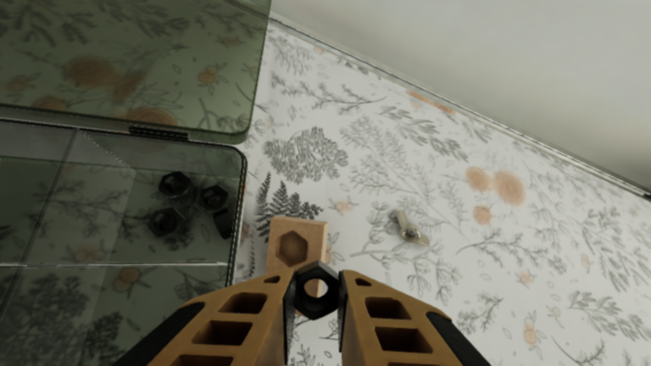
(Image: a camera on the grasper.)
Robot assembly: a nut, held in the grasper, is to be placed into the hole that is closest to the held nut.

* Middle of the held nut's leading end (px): (316, 283)
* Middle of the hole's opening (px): (291, 248)
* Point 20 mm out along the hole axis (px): (277, 259)
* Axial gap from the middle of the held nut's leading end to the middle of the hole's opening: 35.7 mm
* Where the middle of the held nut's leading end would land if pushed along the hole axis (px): (330, 257)
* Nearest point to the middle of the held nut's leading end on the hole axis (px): (263, 271)
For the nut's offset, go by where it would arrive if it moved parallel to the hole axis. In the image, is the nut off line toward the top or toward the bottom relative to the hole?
Toward the bottom
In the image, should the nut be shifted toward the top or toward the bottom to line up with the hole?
Toward the top
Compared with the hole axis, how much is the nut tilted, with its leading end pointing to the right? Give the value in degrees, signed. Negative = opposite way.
-11.6
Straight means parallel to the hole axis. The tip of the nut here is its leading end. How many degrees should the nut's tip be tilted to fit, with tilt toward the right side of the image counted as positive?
11.6°
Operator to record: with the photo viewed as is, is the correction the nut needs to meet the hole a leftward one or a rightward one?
Leftward
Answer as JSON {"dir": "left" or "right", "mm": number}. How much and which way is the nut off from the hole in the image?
{"dir": "right", "mm": 23.5}
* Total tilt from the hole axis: 12.5 degrees
